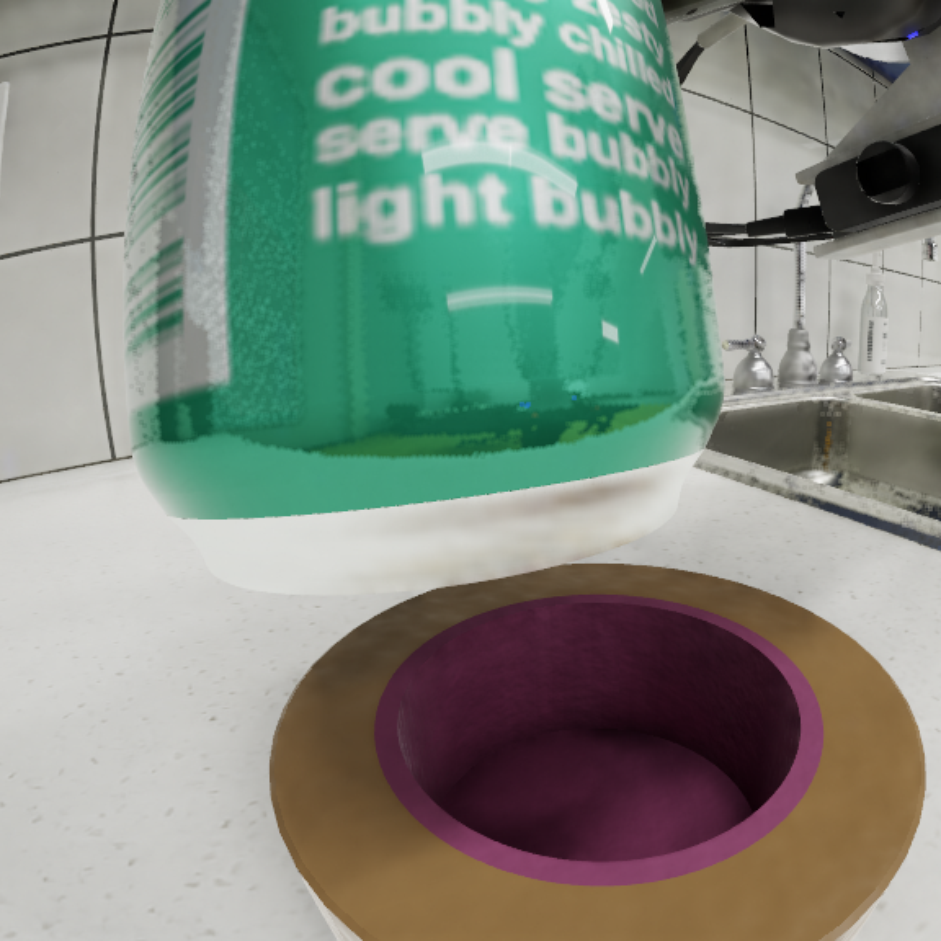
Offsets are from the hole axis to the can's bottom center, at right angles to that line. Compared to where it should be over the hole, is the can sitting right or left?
left
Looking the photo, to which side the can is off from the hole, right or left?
Left
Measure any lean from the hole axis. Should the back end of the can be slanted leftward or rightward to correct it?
It should be slanted rightward.
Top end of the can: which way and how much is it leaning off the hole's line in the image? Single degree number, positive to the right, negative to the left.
-4°
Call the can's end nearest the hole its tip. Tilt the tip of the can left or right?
Left
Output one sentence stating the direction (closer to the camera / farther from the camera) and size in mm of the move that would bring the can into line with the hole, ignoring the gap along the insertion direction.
Move it 12.4 mm farther from the camera.
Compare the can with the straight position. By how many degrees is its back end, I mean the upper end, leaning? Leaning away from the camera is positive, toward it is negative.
+11°
